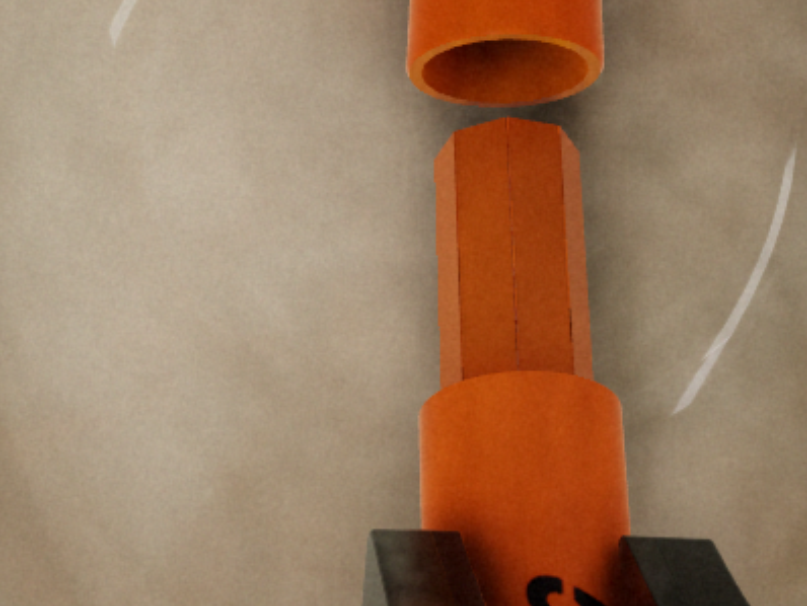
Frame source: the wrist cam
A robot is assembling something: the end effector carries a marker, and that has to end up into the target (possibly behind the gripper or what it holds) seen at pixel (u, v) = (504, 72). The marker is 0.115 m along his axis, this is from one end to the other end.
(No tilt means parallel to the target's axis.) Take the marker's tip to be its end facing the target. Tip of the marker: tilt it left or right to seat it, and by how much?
Right by 2.5°
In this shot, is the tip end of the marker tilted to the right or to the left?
It's tilted to the left.
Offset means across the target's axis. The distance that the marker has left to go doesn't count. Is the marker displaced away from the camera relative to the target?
Yes
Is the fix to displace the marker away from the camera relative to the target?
No
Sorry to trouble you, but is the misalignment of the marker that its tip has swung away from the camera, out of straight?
Yes
